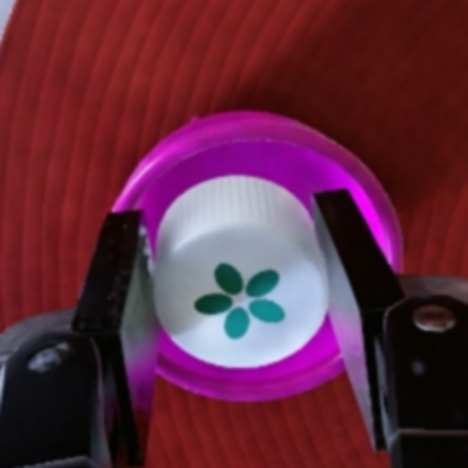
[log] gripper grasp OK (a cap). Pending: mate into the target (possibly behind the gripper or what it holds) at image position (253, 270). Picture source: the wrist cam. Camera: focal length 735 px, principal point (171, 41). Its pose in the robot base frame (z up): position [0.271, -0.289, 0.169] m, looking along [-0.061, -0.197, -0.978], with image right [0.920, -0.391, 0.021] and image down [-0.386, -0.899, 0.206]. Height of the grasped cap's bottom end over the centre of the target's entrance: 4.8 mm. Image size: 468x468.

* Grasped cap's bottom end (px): (236, 243)
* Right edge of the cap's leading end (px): (315, 228)
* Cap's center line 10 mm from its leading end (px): (239, 277)
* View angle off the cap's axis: 35 degrees
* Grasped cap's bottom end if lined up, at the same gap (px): (256, 283)
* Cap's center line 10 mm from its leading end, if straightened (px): (242, 271)
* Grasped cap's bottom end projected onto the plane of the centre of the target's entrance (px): (233, 231)
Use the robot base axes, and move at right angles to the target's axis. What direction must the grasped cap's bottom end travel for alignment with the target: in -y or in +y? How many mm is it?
-y, 9 mm
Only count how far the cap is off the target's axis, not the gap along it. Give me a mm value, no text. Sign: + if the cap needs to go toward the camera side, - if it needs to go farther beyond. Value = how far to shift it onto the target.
-9
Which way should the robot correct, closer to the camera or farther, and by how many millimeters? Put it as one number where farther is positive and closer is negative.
+9 mm
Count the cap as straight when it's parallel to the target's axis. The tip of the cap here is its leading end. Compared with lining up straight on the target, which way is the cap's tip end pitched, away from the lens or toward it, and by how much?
Toward the lens, 6°
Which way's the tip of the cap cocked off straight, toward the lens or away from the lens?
Toward
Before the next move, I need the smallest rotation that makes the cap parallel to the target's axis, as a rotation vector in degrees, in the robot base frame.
[-6, 5, 0]
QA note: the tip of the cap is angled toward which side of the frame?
Right
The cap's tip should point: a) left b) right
a
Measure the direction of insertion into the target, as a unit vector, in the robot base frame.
[0.00, 0.00, -1.00]
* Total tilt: 8 degrees
